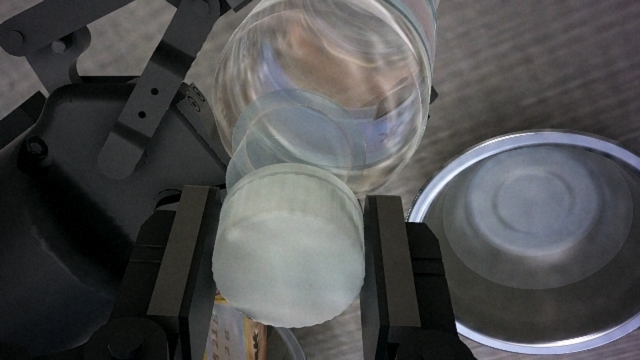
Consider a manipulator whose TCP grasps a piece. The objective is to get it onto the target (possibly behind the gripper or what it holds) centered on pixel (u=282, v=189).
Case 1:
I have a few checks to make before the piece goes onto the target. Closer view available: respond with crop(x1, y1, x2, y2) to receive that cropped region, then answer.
crop(180, 70, 460, 350)
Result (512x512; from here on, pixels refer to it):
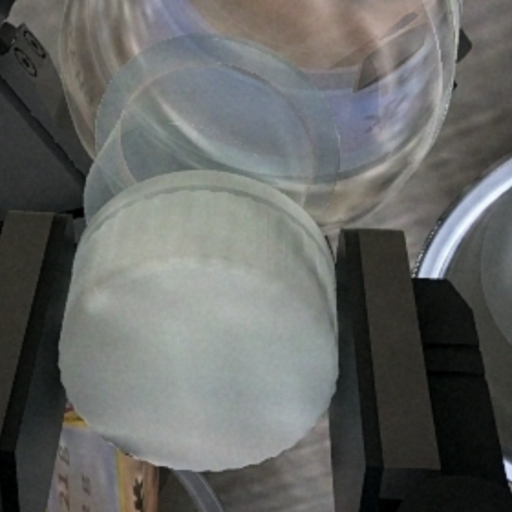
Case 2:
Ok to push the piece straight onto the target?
No. Swing the piece's rear end 9° left, pivoting on its leading end. Move the piece 4.6 mm left and 5.2 mm to the near side. Then guide it straight on.
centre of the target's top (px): (187, 218)
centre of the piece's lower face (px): (204, 282)
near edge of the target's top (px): (220, 130)
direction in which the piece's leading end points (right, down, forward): [0.02, -0.54, 0.84]
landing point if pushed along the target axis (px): (210, 266)
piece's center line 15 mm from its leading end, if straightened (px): (174, 363)
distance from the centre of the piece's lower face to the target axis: 6.9 mm
